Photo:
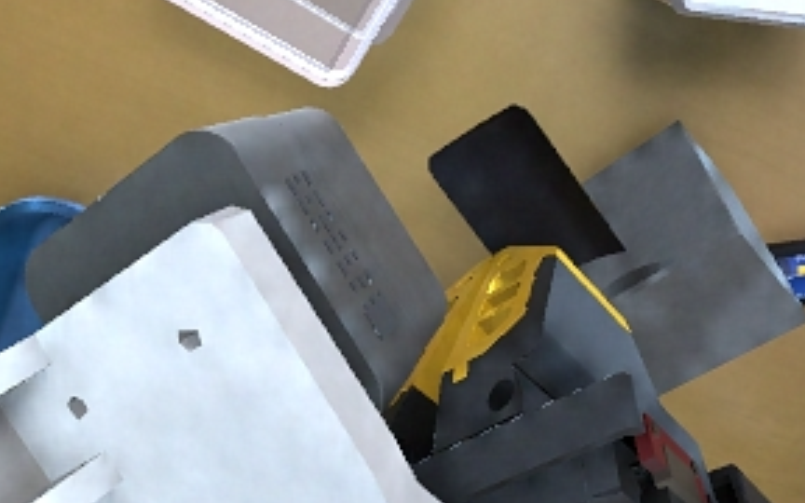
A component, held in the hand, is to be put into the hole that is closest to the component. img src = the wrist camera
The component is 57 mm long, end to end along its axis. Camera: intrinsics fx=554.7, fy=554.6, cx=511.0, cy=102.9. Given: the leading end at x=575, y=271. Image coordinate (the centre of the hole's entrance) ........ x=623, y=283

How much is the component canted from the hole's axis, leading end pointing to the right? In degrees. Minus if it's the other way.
-6
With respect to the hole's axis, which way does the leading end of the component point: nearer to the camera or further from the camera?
nearer
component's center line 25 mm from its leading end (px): x=531, y=211
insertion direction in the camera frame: [0.64, 0.72, 0.28]
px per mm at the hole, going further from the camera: 2.0
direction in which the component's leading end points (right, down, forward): [0.57, 0.80, 0.18]
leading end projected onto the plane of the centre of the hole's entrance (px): x=604, y=301
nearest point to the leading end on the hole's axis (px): x=595, y=253
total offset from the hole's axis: 8.6 mm
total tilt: 8 degrees
